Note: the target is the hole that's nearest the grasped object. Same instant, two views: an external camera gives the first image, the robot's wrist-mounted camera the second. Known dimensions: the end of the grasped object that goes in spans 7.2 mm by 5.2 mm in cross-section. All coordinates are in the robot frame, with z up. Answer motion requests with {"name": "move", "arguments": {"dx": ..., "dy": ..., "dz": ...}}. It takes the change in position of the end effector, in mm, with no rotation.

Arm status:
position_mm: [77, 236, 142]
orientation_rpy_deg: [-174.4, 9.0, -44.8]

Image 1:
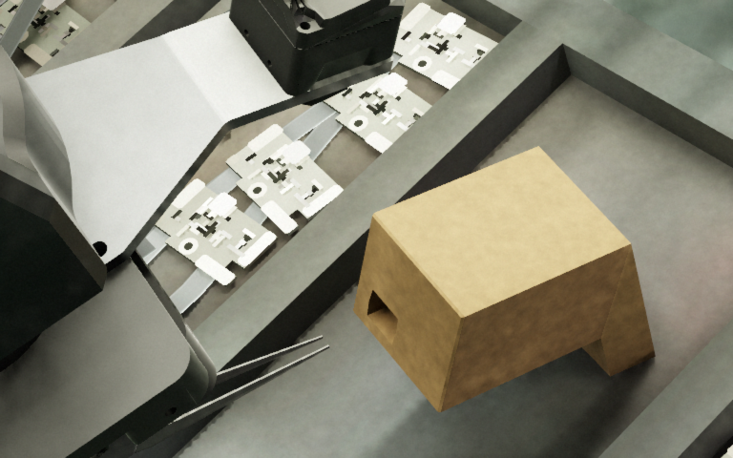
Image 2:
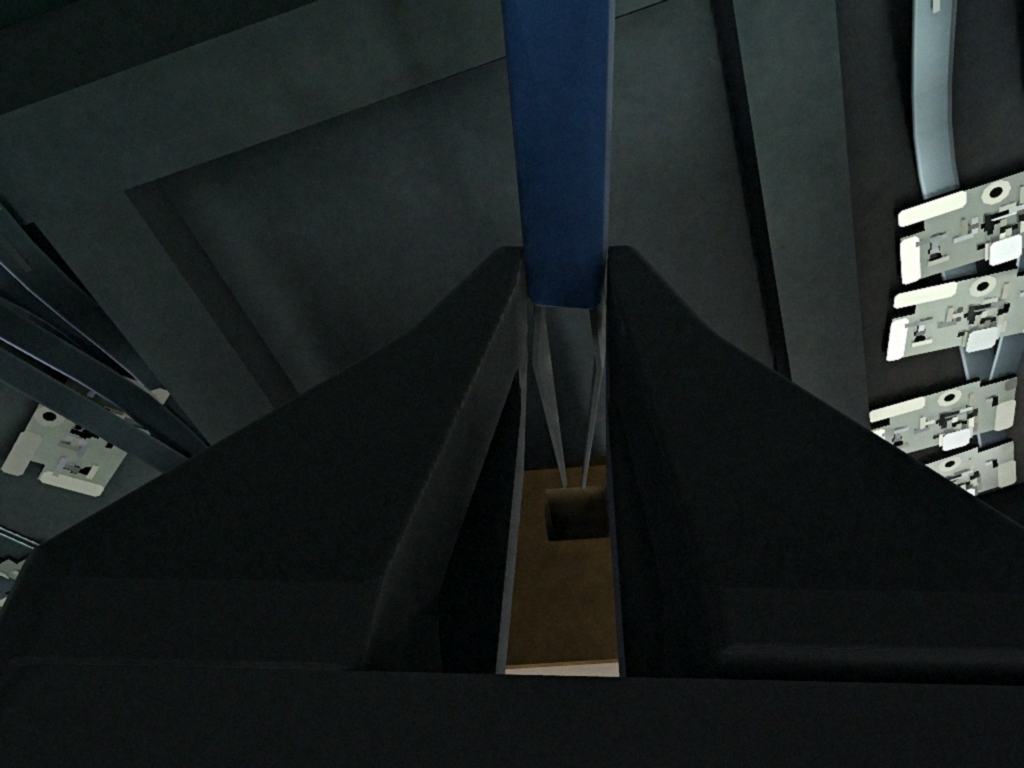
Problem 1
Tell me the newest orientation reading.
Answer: [-174.4, 9.0, -44.8]

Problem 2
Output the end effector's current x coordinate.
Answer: 77
